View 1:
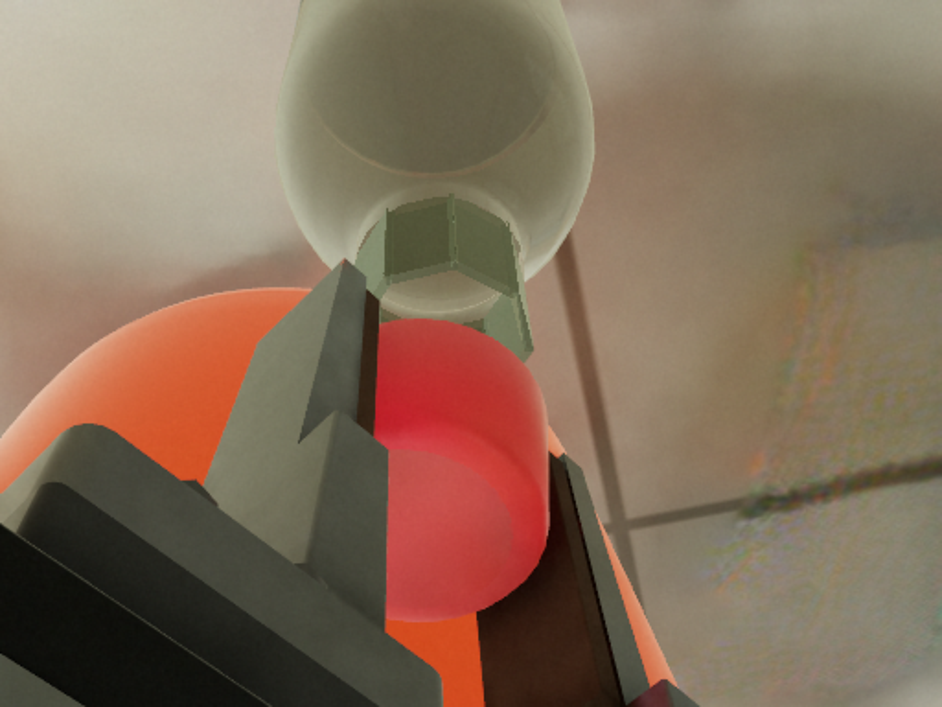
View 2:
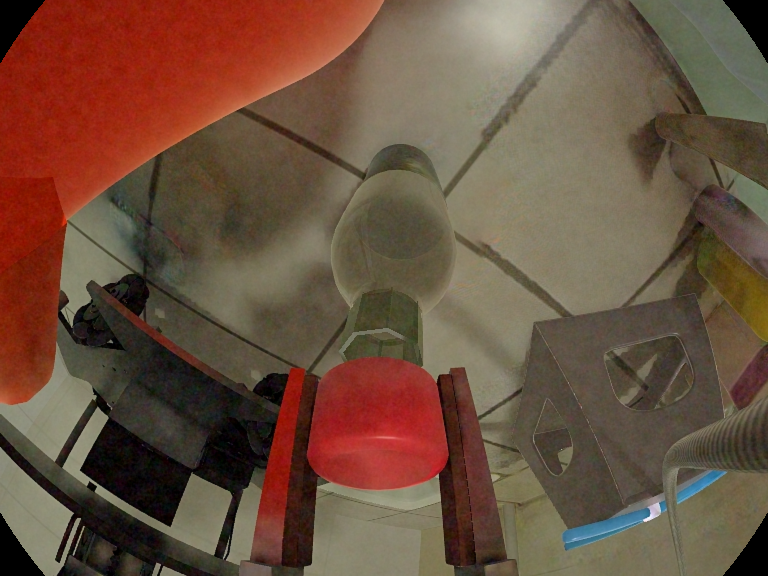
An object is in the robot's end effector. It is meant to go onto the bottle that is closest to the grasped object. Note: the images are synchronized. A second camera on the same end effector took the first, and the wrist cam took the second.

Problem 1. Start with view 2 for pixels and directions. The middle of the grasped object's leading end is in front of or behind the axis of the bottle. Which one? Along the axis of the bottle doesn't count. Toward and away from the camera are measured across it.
In front

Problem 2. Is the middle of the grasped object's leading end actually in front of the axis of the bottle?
Yes

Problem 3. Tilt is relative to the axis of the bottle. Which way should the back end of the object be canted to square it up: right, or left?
It should be canted left.

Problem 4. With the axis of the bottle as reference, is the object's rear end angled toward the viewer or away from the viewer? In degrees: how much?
2° toward

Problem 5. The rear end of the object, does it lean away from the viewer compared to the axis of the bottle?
No

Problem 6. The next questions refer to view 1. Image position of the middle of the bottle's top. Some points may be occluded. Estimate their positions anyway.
(442,341)

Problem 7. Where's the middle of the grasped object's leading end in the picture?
(426,415)

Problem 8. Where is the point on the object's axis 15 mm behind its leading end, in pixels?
(415,488)

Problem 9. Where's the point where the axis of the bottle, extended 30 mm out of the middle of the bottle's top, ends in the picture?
(447,484)

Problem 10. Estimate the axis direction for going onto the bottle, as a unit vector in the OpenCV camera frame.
[-0.04, -0.57, 0.82]

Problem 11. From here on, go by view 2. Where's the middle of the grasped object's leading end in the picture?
(377,392)

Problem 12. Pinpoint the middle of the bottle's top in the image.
(380,358)

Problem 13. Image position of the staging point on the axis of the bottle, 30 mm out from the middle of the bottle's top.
(369,448)

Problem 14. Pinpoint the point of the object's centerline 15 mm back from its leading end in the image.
(377,441)

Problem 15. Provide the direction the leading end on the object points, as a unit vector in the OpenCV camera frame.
[-0.02, -0.55, 0.84]

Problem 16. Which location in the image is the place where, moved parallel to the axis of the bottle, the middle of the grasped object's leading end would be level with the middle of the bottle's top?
(382,352)

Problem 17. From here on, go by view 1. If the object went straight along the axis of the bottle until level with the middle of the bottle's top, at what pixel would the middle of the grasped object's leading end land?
(425,351)

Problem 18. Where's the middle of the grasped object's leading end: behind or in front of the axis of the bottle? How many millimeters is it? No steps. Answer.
1.7 mm behind

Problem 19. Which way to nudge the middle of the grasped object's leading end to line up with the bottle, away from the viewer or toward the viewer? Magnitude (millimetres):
1.7 mm toward
